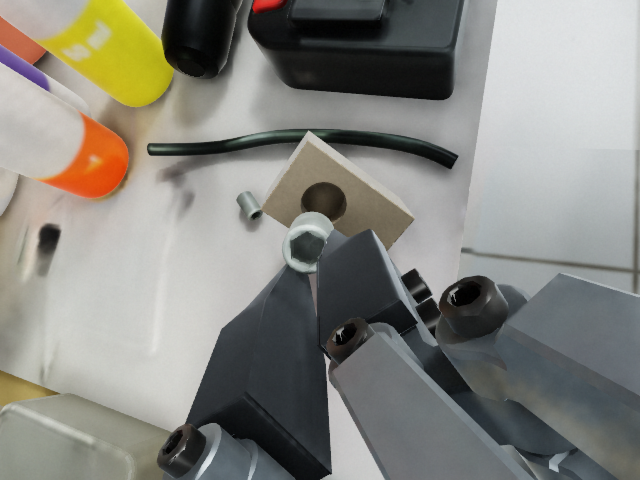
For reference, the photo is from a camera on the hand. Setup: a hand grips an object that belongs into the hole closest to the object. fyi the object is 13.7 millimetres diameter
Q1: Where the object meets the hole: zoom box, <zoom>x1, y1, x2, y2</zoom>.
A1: <zoom>250, 170, 370, 290</zoom>
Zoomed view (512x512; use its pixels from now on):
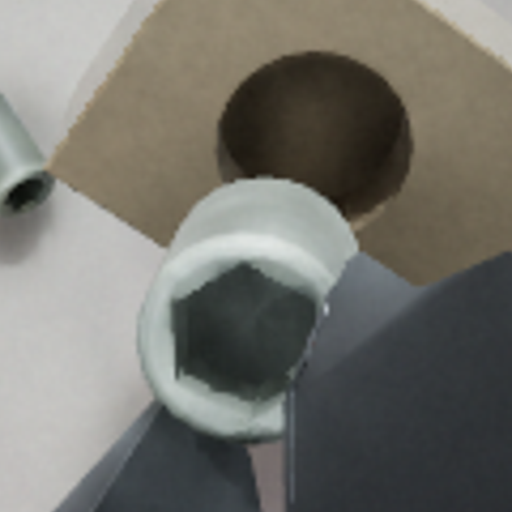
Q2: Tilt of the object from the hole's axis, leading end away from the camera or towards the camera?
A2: away
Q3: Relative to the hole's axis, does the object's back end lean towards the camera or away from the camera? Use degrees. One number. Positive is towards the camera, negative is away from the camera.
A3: 6
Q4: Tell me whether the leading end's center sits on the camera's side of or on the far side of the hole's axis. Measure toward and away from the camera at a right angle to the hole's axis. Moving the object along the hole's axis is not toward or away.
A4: far side
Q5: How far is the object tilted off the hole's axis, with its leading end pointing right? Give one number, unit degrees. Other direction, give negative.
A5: 4
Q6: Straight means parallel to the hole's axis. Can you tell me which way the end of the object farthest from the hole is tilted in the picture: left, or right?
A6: Left
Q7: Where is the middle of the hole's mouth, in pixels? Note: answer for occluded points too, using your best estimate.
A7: [314, 148]
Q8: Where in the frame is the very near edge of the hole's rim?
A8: [309, 51]
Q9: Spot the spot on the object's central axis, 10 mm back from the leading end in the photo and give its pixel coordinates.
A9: [255, 309]
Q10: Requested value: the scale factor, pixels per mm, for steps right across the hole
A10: 11.8
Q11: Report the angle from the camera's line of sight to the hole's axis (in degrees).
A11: 18 degrees
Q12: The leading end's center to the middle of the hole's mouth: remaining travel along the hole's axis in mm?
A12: 22.9 mm
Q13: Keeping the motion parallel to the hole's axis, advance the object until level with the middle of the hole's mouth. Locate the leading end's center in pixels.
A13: [265, 169]
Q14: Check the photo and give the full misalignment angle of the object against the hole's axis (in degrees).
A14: 8 degrees
